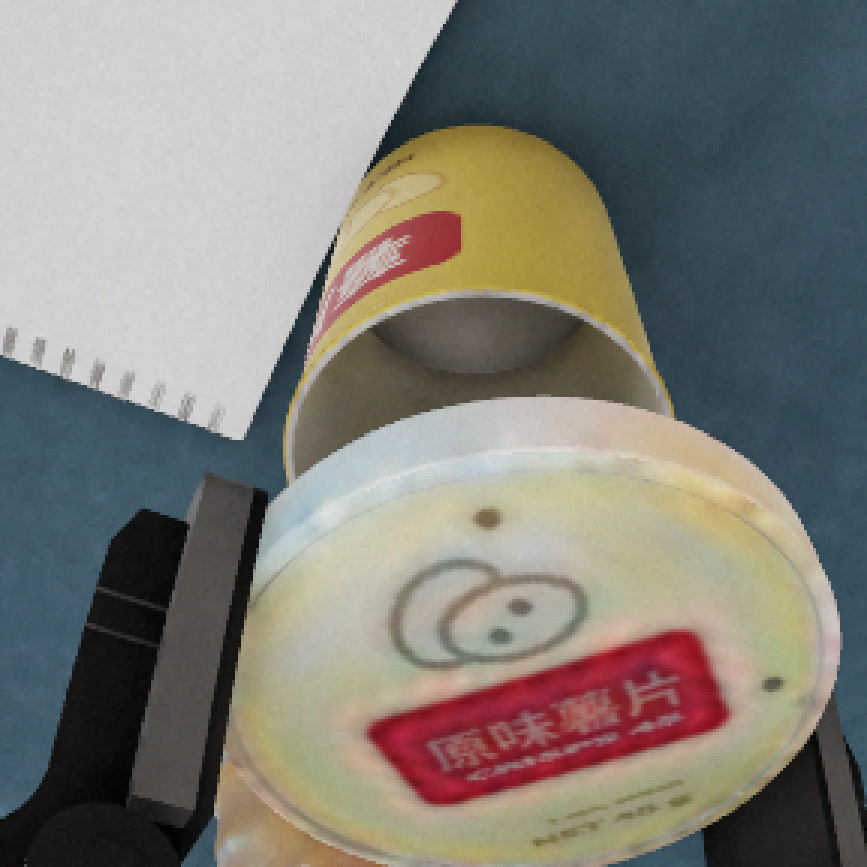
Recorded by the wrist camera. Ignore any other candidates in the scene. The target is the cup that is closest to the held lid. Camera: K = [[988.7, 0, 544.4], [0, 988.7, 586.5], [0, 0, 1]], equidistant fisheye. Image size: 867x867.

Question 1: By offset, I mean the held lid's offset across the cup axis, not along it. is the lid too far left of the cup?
no
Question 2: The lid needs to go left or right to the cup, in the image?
Left
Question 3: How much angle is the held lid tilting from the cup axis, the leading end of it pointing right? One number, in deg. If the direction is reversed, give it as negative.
-2
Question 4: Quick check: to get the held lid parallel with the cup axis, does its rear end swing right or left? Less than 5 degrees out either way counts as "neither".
neither
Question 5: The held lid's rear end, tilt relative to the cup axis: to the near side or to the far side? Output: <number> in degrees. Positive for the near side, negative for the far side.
1
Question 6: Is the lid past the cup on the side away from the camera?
No
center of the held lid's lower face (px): (523, 657)
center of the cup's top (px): (480, 465)
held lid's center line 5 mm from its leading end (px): (527, 690)
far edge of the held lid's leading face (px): (529, 825)
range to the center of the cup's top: 16.7 cm
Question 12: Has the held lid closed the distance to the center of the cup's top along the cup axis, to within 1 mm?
no
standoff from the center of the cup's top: 57 mm
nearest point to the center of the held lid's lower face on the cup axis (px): (490, 737)
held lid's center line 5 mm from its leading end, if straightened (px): (525, 690)
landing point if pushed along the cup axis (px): (504, 390)
